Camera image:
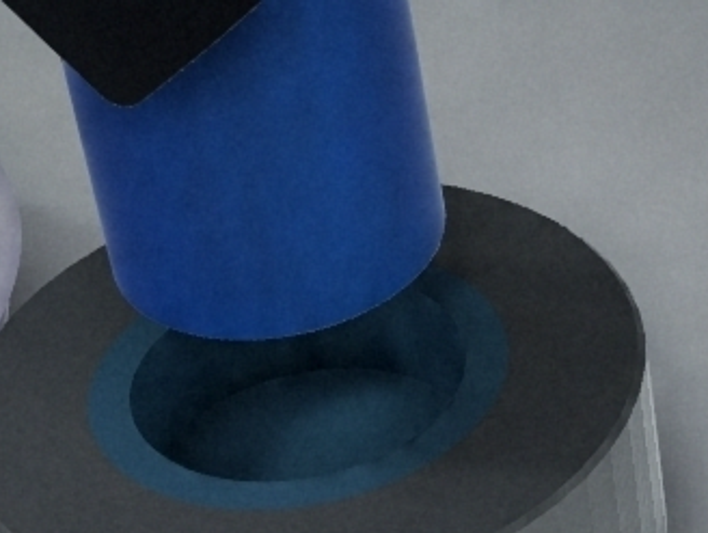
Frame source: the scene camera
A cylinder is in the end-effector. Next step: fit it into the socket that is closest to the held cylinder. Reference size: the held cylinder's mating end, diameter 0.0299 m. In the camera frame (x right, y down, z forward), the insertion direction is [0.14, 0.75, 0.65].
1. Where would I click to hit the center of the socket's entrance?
(297, 374)
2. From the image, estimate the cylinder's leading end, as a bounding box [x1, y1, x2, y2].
[113, 147, 446, 343]
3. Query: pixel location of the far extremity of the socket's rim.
(278, 278)
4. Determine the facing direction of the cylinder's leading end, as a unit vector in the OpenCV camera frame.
[0.15, 0.76, 0.64]
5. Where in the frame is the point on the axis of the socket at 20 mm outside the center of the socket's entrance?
(261, 190)
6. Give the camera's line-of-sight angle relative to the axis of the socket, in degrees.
54 degrees
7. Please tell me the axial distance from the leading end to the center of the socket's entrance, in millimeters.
12.4 mm
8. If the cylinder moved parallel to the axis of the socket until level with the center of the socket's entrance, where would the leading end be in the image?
(300, 354)
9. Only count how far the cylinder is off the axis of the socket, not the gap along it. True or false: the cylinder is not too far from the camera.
False
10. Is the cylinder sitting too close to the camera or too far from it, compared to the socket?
Too far
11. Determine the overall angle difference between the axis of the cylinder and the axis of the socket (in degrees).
0 degrees
